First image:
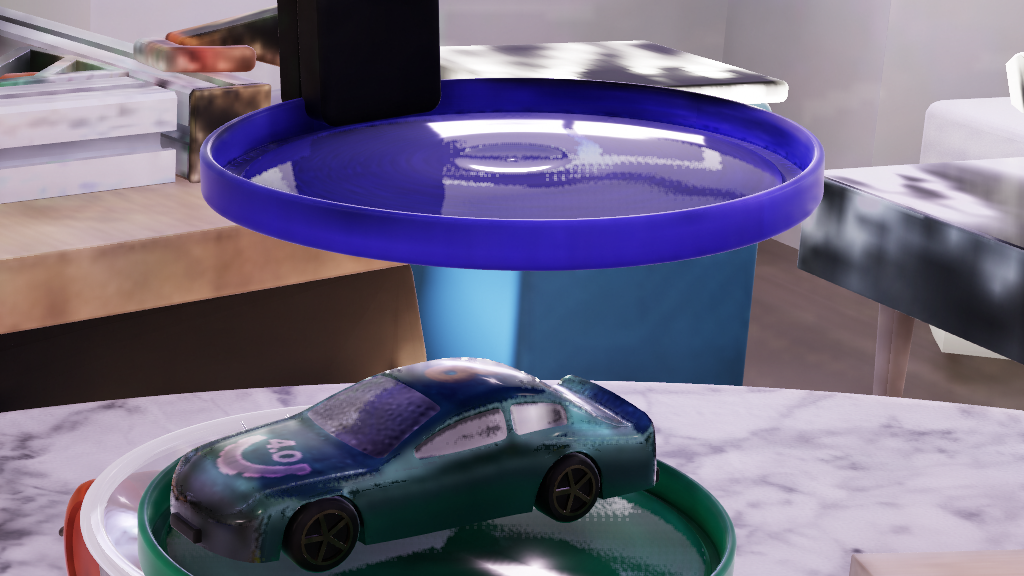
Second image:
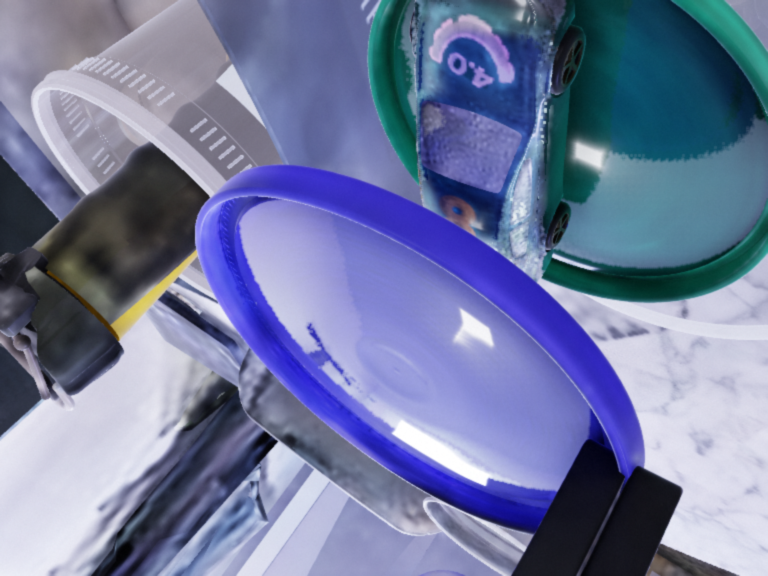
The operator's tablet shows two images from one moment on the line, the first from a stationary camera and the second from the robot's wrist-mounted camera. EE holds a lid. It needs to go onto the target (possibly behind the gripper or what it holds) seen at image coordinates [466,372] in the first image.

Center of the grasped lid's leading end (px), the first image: (511, 188)
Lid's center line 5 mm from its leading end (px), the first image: (511, 153)
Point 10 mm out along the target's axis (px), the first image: (470, 304)
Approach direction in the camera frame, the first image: [-0.07, 0.96, 0.27]
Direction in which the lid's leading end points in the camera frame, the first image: [-0.01, 0.95, 0.30]
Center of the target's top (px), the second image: (455, 217)
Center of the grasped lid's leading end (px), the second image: (409, 353)
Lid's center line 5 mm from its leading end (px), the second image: (393, 374)
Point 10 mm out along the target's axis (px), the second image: (426, 255)
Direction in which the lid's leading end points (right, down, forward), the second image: [0.56, -0.69, 0.46]
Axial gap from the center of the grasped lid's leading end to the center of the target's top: 24.8 mm
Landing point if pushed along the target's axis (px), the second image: (479, 256)
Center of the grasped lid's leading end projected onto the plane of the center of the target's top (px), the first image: (499, 354)
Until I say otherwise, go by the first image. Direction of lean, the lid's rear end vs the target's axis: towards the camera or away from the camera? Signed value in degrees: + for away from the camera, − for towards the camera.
-1
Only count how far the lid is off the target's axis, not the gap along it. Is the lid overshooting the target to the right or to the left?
right
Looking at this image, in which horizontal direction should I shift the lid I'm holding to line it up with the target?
To the left.
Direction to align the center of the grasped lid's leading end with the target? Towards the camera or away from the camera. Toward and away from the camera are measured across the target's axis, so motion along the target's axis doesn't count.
Towards
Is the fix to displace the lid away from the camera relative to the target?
No
